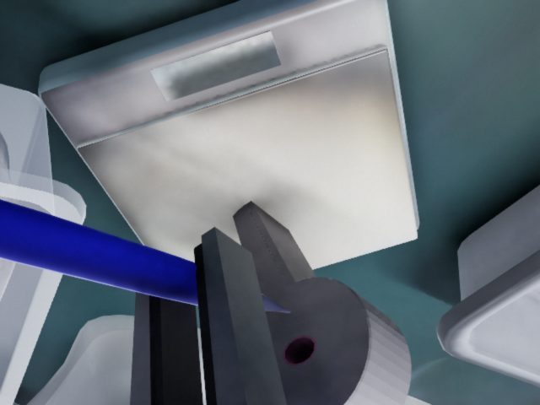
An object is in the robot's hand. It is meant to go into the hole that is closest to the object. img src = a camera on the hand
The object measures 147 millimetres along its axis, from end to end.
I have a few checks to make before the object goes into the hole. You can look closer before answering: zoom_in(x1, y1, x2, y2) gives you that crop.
zoom_in(240, 265, 380, 405)
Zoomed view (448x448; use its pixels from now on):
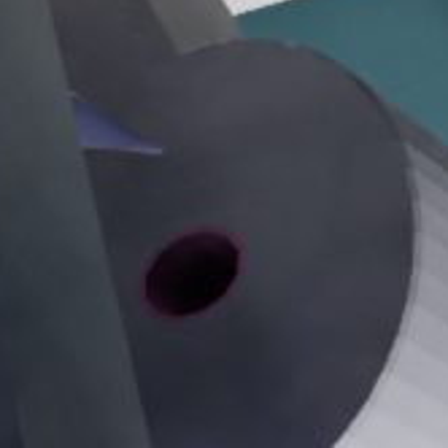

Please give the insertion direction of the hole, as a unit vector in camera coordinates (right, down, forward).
[0.59, 0.47, 0.65]

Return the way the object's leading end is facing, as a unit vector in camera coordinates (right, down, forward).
[0.54, 0.28, 0.79]

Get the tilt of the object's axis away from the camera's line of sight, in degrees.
32°

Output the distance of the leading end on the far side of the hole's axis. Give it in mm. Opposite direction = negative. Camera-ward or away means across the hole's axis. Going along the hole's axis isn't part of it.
-0.3

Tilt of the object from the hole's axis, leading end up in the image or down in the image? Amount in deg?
Up, 9°

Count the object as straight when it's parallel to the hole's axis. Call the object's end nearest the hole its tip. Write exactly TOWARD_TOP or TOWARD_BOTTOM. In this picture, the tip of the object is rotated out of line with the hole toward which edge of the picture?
TOWARD_TOP

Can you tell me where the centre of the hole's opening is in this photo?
(191, 273)

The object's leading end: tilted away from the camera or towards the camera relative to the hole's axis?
Away

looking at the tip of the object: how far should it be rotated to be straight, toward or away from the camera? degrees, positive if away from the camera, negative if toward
-11°

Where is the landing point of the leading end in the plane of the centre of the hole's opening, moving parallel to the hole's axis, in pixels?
(237, 198)

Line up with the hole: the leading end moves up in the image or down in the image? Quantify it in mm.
Down, 8.0 mm

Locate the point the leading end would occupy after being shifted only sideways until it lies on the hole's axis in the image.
(113, 229)

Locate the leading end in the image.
(161, 150)

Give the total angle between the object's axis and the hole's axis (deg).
14°

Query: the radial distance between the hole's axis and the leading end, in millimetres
8.0 mm
